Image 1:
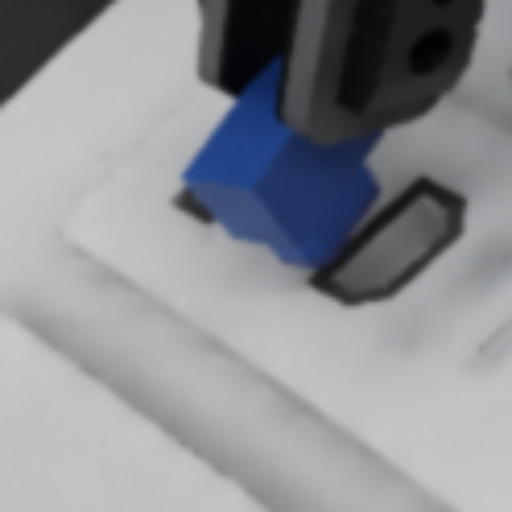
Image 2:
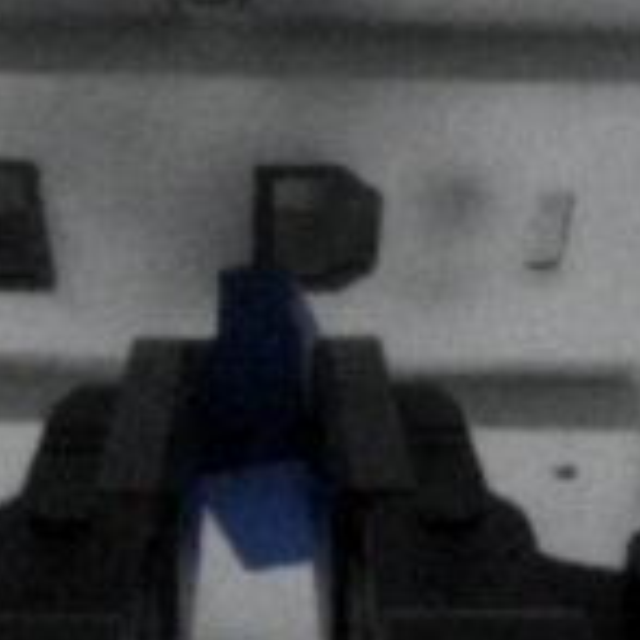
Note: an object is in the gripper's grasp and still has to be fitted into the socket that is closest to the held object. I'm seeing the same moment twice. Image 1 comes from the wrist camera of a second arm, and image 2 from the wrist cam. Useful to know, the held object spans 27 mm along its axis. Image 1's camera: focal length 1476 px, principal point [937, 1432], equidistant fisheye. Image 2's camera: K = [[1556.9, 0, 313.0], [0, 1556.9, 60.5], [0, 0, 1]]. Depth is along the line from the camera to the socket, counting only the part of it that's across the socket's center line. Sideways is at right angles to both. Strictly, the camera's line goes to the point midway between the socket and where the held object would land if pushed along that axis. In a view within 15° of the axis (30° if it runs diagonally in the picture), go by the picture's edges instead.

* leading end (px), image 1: [335, 221]
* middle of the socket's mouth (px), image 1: [394, 245]
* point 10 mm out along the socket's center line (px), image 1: [371, 208]
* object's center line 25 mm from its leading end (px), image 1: [266, 126]
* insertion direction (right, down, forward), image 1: [0.00, -0.16, 0.99]
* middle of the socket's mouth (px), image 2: [316, 232]
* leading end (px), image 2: [273, 306]
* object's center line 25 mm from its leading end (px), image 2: [274, 504]
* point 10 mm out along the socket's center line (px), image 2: [316, 301]
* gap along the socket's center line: 8.0 mm
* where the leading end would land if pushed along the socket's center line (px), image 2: [274, 252]
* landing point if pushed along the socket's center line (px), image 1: [354, 250]

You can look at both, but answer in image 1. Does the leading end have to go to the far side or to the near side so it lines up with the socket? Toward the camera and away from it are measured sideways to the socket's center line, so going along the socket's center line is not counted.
near side
